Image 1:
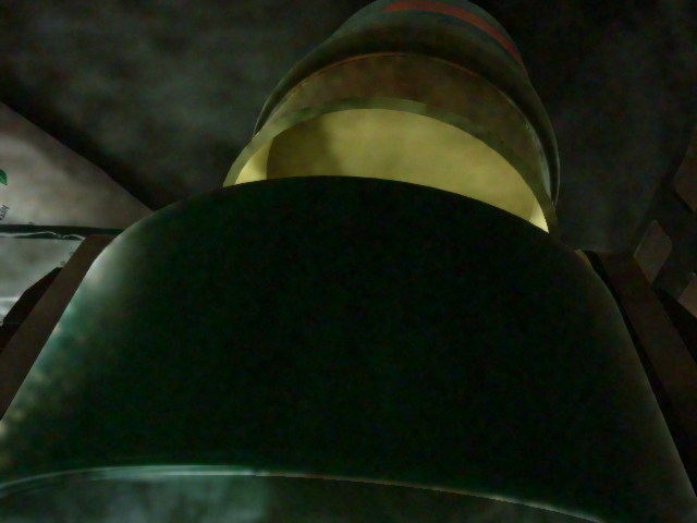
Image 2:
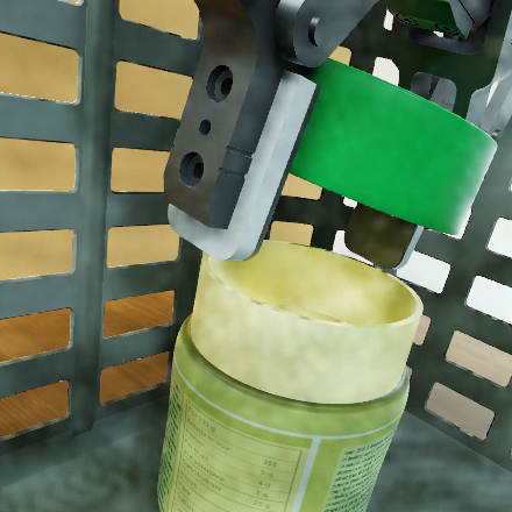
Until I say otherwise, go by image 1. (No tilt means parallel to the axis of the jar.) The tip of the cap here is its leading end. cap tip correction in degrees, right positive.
9.0
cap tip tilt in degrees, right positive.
-9.0
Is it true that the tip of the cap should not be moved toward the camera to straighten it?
Yes
